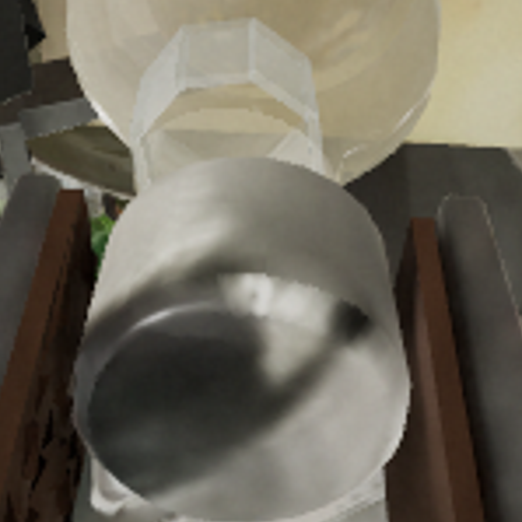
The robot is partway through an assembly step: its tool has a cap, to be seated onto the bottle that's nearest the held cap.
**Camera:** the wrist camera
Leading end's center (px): (246, 277)
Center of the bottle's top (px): (227, 159)
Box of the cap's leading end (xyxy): [103, 156, 387, 379]
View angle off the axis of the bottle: 32°
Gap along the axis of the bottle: 18 mm
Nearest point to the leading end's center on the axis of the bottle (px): (223, 250)
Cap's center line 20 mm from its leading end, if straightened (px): (245, 428)
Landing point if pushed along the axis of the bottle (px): (246, 183)
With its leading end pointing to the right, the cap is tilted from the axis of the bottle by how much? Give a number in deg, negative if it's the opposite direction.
+1
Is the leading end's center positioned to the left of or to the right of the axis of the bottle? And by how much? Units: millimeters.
Right, 2 mm
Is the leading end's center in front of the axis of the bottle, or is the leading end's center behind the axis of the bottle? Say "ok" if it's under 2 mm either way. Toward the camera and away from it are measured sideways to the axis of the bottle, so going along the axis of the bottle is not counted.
Behind
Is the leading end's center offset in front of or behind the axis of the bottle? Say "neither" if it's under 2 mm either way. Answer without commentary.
Behind
